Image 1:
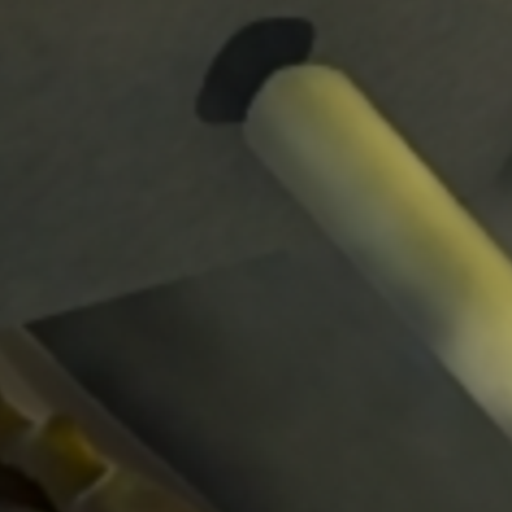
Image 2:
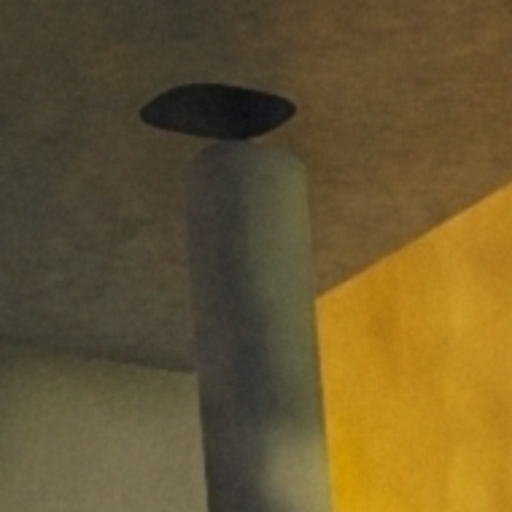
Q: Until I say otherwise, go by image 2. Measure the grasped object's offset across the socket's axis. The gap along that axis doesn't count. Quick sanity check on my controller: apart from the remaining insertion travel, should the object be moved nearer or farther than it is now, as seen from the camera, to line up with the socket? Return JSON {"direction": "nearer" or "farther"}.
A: {"direction": "farther"}
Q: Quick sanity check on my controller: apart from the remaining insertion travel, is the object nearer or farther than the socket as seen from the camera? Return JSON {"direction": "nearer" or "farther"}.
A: {"direction": "nearer"}
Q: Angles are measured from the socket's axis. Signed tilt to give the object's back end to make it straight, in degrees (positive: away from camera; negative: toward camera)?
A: +7°
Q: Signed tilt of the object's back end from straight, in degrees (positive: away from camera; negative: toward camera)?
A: -7°
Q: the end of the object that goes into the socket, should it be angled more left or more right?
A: right
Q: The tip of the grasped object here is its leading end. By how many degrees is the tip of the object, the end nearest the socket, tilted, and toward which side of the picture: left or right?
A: 3° to the left
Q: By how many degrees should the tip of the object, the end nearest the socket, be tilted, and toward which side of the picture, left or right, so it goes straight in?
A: 3° to the right
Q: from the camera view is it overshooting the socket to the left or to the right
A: to the right
